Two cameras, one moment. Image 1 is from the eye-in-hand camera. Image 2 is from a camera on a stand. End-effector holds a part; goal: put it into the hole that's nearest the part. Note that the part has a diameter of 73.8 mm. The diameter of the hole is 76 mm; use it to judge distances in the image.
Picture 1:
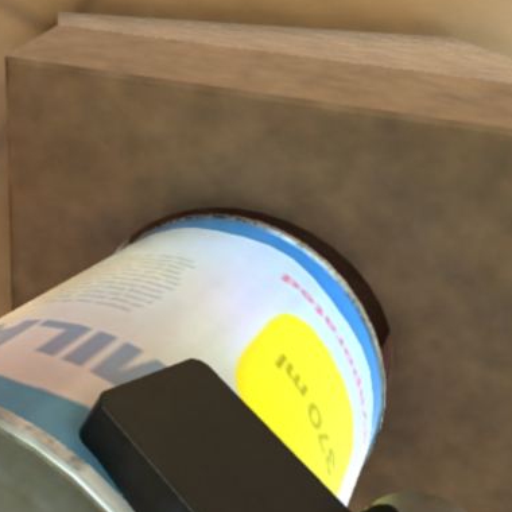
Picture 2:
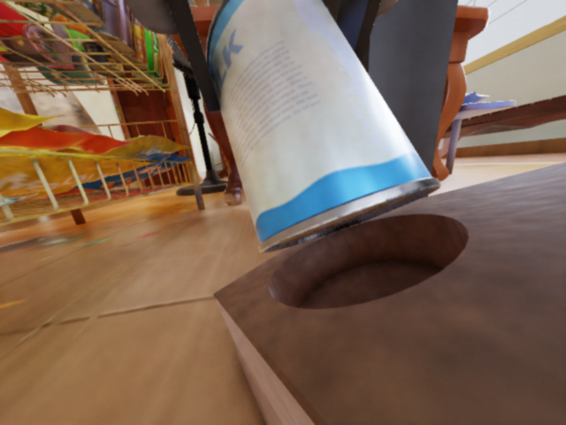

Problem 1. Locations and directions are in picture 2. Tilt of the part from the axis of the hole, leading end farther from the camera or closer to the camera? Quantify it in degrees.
closer, 15°
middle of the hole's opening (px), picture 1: [234, 344]
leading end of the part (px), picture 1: [227, 364]
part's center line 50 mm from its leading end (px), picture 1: [133, 471]
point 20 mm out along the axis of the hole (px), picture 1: [217, 396]
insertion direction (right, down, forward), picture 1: [0.29, -0.36, 0.89]
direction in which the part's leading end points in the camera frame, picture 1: [0.42, -0.14, 0.90]
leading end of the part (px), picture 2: [338, 227]
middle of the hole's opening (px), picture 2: [346, 248]
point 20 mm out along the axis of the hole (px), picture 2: [328, 208]
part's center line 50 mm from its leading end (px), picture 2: [301, 138]
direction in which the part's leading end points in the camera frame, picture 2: [0.32, 0.92, -0.25]
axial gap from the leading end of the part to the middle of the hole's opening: 10.1 mm
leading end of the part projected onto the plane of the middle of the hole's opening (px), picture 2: [348, 247]
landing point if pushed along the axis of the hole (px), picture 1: [235, 340]

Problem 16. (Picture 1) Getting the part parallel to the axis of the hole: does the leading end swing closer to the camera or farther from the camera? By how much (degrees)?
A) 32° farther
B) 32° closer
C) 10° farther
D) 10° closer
D

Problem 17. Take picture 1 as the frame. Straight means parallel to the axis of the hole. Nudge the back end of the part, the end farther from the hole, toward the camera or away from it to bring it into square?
Away from it

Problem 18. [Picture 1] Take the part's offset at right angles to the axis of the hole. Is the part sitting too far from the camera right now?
No
